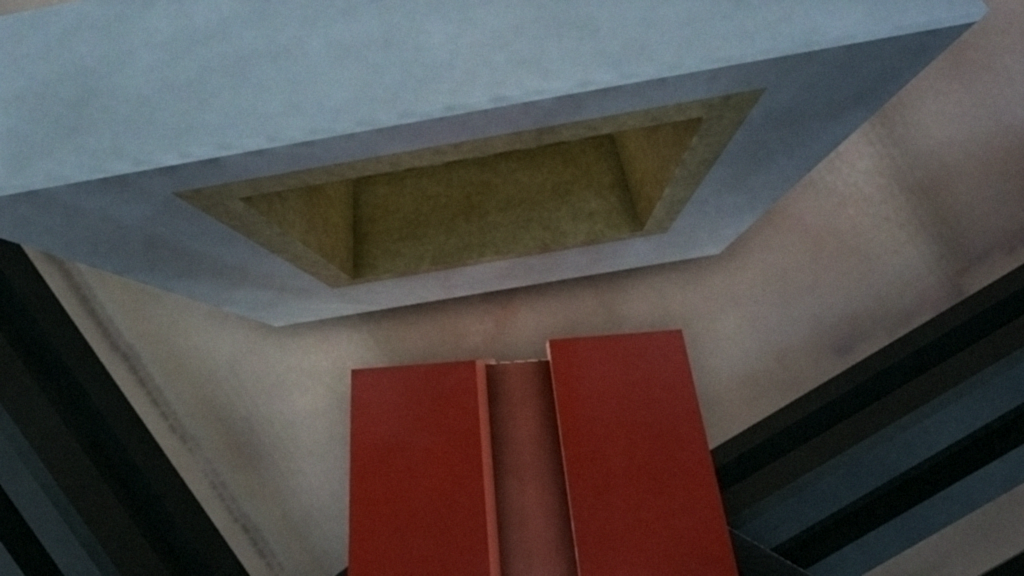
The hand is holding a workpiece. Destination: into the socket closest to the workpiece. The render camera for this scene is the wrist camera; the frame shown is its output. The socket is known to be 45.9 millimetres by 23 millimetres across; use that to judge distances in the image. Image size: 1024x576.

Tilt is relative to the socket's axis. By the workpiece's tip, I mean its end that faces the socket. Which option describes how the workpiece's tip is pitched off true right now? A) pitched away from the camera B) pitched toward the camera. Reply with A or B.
B
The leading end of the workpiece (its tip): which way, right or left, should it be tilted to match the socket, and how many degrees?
Left, 3°
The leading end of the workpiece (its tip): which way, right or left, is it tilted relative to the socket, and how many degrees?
Right, 3°
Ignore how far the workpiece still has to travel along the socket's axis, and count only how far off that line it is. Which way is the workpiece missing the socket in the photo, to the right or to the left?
It's missing it to the right.
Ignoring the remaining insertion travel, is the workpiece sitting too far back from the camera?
Yes.
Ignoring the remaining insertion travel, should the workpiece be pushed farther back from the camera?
No.
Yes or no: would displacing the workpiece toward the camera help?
Yes
